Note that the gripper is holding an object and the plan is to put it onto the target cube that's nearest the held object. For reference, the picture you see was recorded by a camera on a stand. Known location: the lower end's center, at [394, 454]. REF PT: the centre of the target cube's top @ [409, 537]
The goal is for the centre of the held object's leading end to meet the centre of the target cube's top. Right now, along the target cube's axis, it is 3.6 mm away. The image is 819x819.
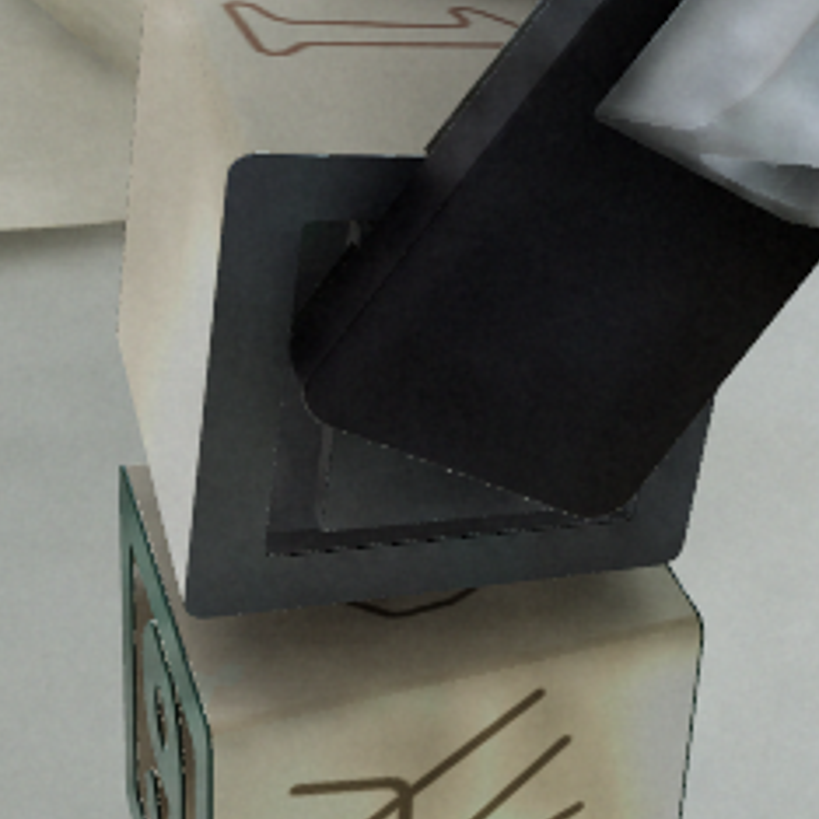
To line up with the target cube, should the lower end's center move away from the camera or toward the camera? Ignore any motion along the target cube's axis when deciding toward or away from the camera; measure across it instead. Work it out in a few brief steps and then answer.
Lower end at [394, 454], target cube at [409, 537]
Gap along the axis ≈ 3.6 mm
Pushed straight on, it lands at [393, 497]
Its miss has a component of 41.2 px away from the camera
Scale that way ≈ 8.73 px/mm
Offset = 41.2 / 8.73 = 4.7 mm
Answer: Toward

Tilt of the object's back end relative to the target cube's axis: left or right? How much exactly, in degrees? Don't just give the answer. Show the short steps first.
Lower end at [394, 454]
30 mm back along its center line: [456, 56]
If it were straight, that would be at [404, 51]
The difference has a component of 51.4 px right
At about 17.31 px/mm, that's 51.4 / 17.31 = 3.0 mm
Its back end leans asin(3.0 / 30) = 6° that way, so its lower end points left
Answer: Right, 6 deg

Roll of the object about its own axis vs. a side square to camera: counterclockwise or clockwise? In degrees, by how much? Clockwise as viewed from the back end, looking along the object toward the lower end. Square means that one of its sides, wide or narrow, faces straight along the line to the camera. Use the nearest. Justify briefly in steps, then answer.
Across its lower end, its midline runs from [145, 472] to [611, 438]
Square to the camera, that would run from [147, 433] to [621, 473]
So it's rolled about 17° counterclockwise
Answer: Counterclockwise, 17 deg
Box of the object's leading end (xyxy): [114, 329, 681, 622]
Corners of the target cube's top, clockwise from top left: [115, 458], [562, 388], [709, 619], [204, 739]
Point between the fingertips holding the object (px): [388, 294]
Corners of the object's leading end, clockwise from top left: [114, 346], [552, 329], [681, 564], [181, 622]
